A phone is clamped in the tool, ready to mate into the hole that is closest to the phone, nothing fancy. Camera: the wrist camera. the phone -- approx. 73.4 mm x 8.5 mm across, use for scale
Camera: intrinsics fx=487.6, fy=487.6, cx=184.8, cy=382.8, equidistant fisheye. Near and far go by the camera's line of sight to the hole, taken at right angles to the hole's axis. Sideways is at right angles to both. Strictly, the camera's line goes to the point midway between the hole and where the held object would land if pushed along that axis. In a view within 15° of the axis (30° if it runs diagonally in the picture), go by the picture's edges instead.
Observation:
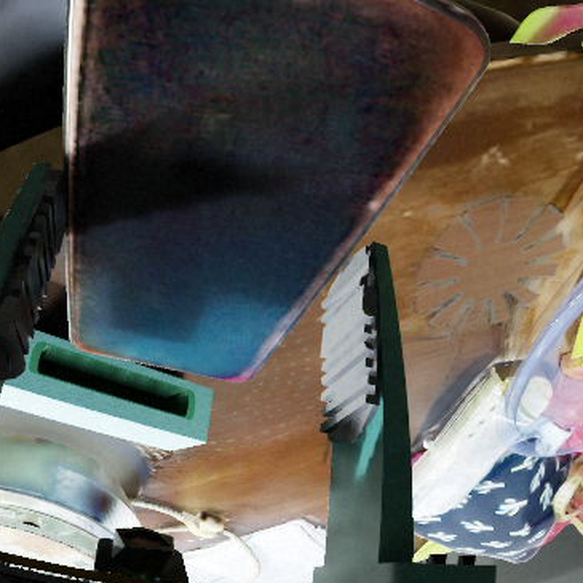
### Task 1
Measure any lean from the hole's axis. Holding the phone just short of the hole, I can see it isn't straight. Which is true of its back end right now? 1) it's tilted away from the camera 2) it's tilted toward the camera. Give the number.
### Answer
2
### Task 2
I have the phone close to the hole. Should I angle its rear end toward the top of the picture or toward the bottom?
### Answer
Bottom
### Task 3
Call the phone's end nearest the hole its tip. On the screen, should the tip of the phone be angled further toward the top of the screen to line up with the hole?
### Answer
Yes
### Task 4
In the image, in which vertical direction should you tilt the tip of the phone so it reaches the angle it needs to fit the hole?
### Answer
Up
